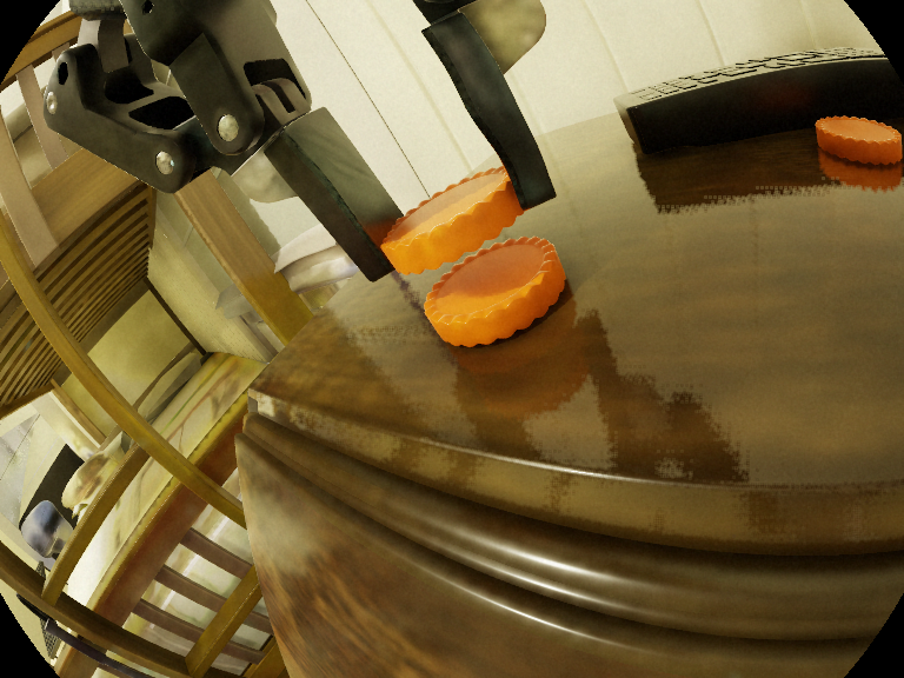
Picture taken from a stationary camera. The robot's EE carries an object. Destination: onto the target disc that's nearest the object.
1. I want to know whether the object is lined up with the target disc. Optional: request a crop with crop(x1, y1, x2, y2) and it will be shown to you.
crop(380, 100, 640, 360)
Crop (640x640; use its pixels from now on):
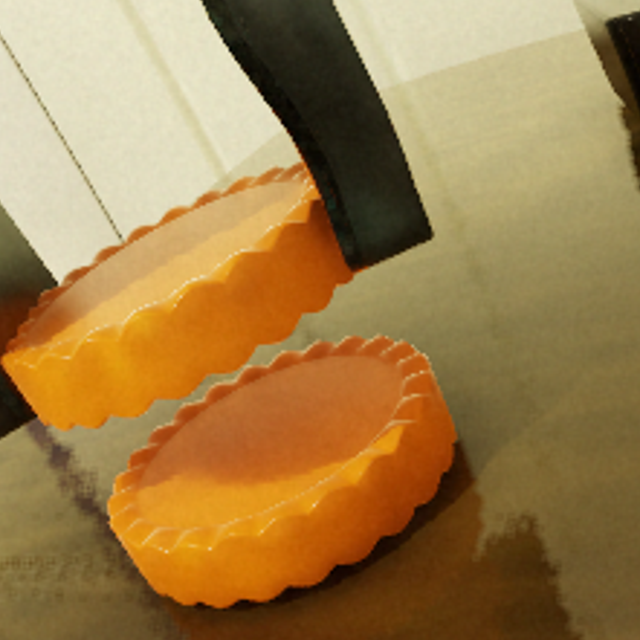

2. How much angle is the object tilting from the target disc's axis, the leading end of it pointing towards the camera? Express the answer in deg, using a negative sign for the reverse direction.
-1

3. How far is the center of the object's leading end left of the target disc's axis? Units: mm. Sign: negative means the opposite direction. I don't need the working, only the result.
0

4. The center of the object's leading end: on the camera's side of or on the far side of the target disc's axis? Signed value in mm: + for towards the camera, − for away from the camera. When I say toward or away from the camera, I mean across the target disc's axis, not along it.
-2

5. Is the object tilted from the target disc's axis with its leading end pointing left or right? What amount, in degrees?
1° right
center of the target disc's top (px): x=260, y=427
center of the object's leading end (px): x=197, y=318
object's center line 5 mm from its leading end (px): x=168, y=269
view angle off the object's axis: 73°
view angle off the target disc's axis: 66°
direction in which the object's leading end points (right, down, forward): [0.49, 0.71, 0.51]
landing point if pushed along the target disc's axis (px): x=254, y=422
